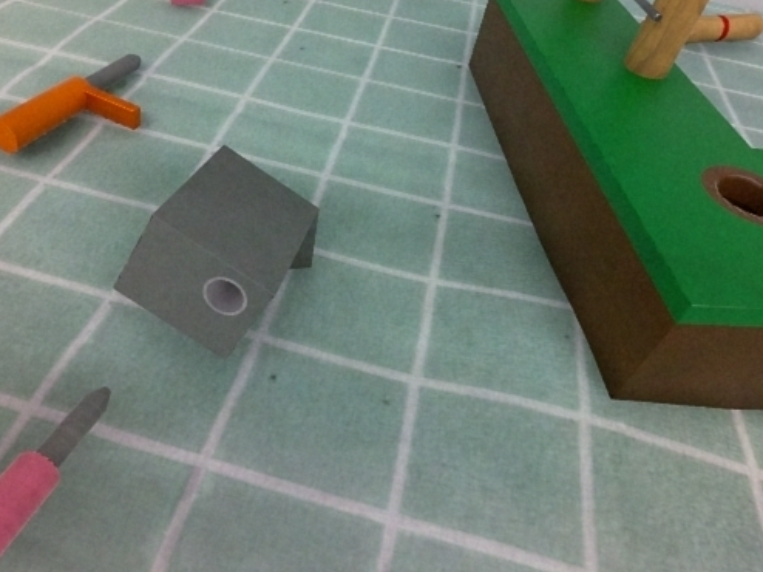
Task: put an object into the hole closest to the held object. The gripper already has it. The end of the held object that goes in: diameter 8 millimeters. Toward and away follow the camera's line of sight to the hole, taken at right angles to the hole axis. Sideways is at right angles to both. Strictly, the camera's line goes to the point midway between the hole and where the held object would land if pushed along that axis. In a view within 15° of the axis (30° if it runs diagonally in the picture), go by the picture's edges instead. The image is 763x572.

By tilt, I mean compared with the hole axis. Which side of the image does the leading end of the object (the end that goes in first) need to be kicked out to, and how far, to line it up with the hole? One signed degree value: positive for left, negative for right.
3.3°
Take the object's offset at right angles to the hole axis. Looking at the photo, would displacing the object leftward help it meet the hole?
No
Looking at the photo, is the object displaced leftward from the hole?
Yes
